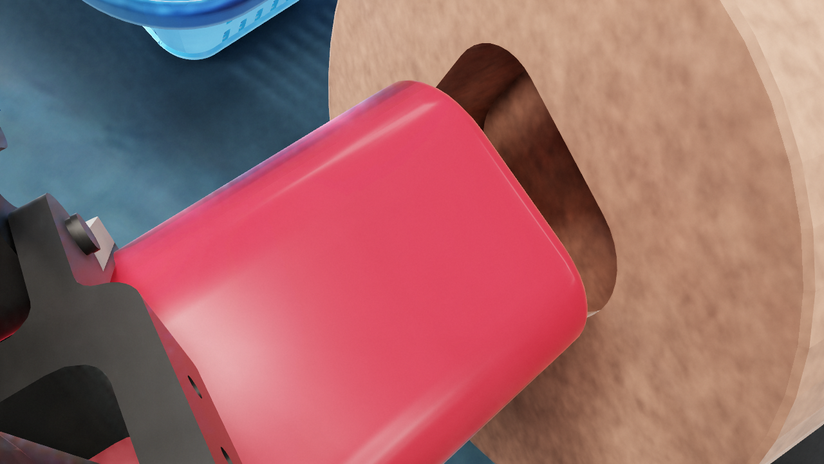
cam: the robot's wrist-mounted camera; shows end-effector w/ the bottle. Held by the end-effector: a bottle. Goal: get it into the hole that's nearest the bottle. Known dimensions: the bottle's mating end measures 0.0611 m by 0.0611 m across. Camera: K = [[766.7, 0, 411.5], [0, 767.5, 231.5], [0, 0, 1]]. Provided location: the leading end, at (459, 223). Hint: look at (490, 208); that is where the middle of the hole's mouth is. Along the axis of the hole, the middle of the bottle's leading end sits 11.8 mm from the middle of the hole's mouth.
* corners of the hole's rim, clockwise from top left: (495, 11), (643, 291), (485, 364), (384, 152)
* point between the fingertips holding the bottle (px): (165, 431)
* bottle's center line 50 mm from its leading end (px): (272, 364)
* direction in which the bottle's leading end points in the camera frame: [0.73, -0.53, 0.43]
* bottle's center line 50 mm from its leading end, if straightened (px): (244, 299)
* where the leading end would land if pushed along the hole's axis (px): (501, 208)

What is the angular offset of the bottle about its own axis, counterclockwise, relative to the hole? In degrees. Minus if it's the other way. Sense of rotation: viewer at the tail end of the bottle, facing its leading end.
-6

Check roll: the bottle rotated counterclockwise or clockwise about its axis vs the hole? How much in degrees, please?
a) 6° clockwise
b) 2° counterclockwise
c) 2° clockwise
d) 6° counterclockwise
a

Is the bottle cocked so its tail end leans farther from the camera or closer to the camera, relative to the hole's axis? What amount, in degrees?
farther, 3°

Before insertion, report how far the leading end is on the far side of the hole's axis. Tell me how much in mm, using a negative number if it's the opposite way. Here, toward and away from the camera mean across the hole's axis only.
-4.0

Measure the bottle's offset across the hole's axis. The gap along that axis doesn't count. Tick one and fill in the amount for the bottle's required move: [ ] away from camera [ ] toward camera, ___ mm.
Away from camera, 4.0 mm

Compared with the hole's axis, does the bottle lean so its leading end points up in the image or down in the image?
up

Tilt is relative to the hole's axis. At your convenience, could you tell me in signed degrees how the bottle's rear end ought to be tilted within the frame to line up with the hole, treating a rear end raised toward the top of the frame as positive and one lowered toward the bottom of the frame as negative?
+15°

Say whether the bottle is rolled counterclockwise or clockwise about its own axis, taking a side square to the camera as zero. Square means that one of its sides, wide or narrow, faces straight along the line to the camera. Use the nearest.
clockwise
